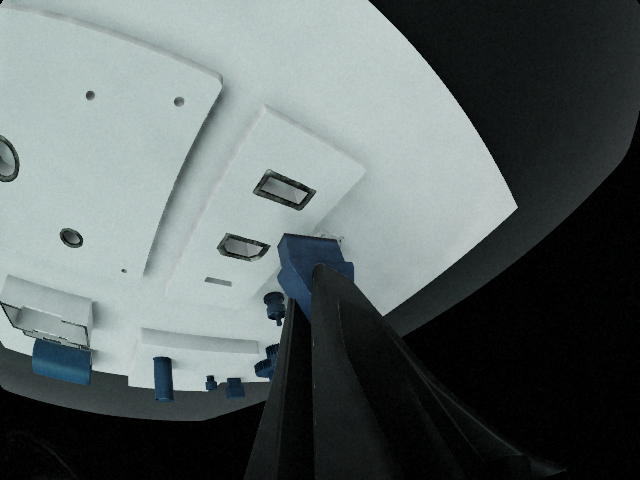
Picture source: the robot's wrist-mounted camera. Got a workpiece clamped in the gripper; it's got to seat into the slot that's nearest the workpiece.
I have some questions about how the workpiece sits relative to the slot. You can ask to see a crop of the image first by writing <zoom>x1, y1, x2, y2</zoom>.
<zoom>200, 170, 370, 340</zoom>
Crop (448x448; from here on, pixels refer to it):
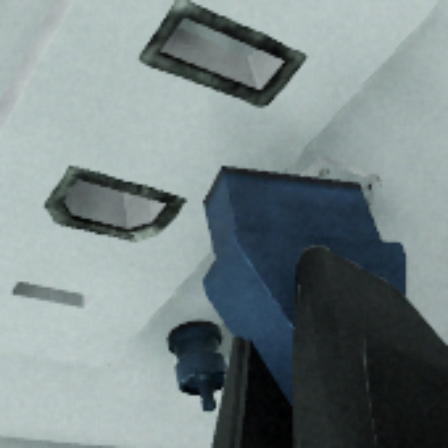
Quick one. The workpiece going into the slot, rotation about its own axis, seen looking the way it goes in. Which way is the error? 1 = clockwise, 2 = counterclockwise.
2
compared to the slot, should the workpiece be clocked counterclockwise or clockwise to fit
clockwise
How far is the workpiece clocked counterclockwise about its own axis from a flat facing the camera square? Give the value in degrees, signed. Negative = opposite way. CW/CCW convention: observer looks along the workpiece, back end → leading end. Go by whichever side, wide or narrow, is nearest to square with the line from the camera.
-36
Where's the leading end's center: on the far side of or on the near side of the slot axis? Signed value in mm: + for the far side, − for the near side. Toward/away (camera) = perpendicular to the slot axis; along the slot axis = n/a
-3
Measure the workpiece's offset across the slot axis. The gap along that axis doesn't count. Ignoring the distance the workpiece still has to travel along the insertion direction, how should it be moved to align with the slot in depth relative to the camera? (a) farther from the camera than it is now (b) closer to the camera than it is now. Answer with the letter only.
a
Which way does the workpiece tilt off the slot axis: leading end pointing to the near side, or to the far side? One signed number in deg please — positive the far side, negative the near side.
-2
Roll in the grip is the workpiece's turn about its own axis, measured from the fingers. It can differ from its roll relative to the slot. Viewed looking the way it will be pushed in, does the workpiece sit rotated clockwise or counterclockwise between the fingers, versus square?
counterclockwise
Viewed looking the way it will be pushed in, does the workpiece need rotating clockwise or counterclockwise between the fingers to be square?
clockwise
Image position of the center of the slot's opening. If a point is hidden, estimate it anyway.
(225, 58)
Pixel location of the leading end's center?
(283, 192)
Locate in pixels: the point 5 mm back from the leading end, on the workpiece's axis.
(293, 225)
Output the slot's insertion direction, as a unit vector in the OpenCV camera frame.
[-0.27, -0.74, 0.62]
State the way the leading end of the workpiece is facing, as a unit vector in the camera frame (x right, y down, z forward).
[-0.26, -0.76, 0.60]
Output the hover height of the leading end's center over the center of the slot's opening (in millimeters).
31
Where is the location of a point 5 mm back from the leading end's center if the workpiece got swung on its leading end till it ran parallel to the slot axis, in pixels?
(293, 225)
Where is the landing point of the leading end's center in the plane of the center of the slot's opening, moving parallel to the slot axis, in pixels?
(233, 37)
